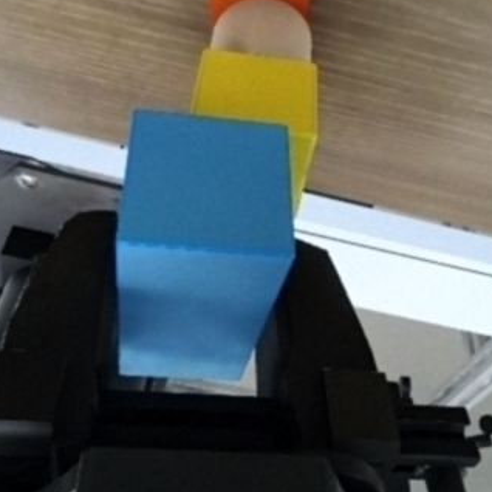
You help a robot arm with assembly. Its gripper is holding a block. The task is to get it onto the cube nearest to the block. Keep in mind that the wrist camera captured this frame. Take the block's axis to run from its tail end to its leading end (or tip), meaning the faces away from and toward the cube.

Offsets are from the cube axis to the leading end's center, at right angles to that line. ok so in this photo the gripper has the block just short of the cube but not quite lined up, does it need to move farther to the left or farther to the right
farther to the right
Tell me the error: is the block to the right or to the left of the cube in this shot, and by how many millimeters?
To the left, 10 millimeters
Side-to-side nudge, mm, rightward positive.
10 mm
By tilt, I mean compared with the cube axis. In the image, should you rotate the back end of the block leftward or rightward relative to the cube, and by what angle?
Leftward, 6°
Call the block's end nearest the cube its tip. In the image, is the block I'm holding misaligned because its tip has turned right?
No
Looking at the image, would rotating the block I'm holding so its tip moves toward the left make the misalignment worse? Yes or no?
Yes
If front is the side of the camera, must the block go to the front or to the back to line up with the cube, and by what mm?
To the front, 2 mm.
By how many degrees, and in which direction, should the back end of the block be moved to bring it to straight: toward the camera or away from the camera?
8°, toward the camera
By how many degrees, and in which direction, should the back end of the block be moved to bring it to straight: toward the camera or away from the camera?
8°, toward the camera
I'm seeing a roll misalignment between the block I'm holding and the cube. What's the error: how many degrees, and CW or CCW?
4° CW
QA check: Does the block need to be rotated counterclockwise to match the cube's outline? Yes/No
Yes
